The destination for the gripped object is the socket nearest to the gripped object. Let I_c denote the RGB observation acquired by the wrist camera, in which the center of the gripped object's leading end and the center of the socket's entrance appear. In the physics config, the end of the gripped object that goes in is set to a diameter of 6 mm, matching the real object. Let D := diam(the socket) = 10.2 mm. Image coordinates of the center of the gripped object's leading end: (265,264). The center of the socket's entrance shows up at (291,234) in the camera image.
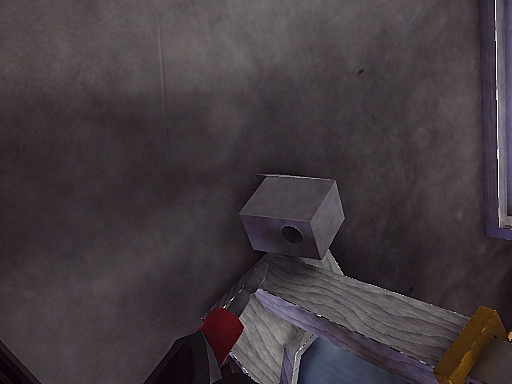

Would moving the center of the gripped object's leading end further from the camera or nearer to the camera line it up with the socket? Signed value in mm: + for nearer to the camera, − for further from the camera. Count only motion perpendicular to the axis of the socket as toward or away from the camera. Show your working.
Leading end at (265,264), socket at (291,234)
Gap along the axis ≈ 15.0 mm
Pushed straight in, it lands at (280,240)
Its miss has a component of 10.8 px further from the camera
Scale that way ≈ 1.39 px/mm
Offset = 10.8 / 1.39 = 7.8 mm
Answer: 7.8
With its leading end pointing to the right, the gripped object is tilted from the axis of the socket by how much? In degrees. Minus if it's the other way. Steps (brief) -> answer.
Leading end at (265,264)
30 mm back along its center line: (230,316)
If it were straight, that would be at (231,318)
The difference has a component of 1.5 px to the left
At about 2.58 px/mm, that's 1.5 / 2.58 = 0.6 mm
Its tail end leans asin(0.6 / 30) = 1° that way, so its leading end points to the right
Answer: 1
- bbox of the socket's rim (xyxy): [281, 226, 302, 243]
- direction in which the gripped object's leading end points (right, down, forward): [0.47, -0.58, 0.67]
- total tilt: 2°
